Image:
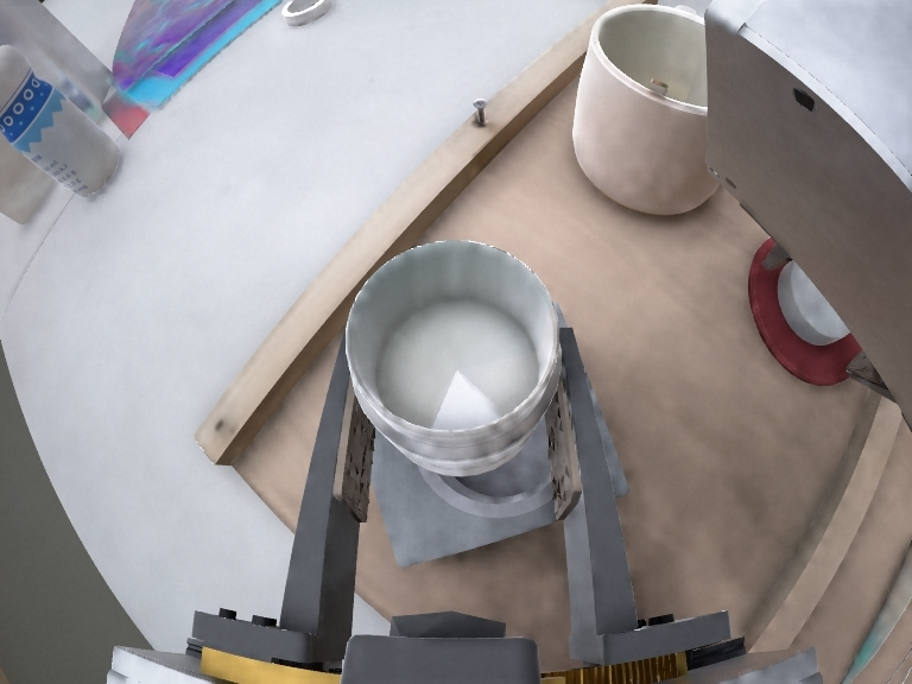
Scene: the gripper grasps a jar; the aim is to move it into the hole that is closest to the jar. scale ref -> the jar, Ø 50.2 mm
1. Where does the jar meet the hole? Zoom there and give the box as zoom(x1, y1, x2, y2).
zoom(320, 220, 630, 530)
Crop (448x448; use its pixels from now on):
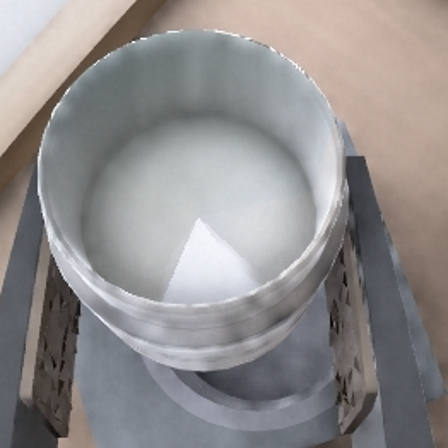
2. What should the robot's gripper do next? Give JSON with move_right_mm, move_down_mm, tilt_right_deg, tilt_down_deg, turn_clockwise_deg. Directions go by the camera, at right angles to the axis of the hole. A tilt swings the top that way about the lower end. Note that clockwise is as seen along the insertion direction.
{"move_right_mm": 10.5, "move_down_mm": 8.9, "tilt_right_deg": -5, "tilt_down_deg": 8, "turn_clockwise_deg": 0}
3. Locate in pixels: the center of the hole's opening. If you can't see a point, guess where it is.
(256,302)
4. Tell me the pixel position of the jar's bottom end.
(203,256)
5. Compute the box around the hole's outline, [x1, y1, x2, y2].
[149, 196, 364, 410]
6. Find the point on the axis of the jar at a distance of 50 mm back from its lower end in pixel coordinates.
(189,156)
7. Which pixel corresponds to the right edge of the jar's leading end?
(319,255)
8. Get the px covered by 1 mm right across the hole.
4.1
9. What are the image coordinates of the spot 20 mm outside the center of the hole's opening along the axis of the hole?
(252,295)
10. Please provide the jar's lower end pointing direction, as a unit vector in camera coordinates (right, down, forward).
[0.05, 0.40, 0.92]
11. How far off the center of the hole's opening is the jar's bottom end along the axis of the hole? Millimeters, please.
Unclear when looking along the axis: roughly 9 to 26 mm. A look from the side would help.
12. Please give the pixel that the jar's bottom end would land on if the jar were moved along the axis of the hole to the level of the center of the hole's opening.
(213,267)
